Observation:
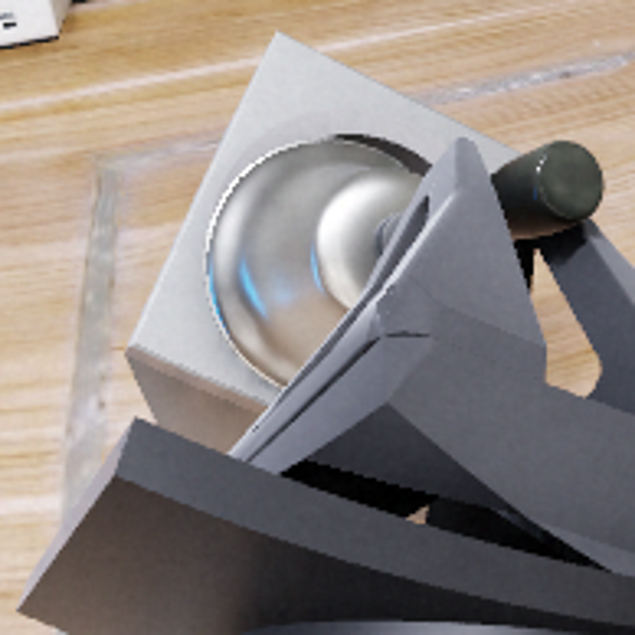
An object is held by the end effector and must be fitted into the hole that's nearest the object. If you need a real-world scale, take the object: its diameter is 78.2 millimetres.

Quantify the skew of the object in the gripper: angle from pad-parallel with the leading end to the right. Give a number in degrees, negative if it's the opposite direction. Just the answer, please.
0.4
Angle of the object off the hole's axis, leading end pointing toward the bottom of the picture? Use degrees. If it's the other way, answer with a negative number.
-4.6
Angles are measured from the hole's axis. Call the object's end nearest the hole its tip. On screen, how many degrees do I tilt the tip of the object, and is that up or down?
4.6°, down
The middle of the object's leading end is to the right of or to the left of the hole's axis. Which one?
Left
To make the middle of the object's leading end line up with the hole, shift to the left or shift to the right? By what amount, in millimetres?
11.1 mm right
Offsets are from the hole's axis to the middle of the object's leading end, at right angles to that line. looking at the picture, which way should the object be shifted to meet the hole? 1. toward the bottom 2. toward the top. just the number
2
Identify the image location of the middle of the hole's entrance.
(365, 255)
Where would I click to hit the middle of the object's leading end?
(336, 269)
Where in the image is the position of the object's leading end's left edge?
(203, 252)
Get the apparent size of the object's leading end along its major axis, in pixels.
264
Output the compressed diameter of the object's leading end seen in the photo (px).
250
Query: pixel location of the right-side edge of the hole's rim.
(481, 266)
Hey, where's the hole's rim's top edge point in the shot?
(369, 135)
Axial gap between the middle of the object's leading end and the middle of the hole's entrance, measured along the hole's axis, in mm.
Unclear at this size: probably 0 to 11 mm. A closer look would settle it.
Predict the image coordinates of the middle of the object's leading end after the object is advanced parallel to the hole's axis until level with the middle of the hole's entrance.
(329, 273)
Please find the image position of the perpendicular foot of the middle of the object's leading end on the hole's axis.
(372, 250)
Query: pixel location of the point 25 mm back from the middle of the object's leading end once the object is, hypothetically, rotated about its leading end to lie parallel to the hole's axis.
(363, 251)
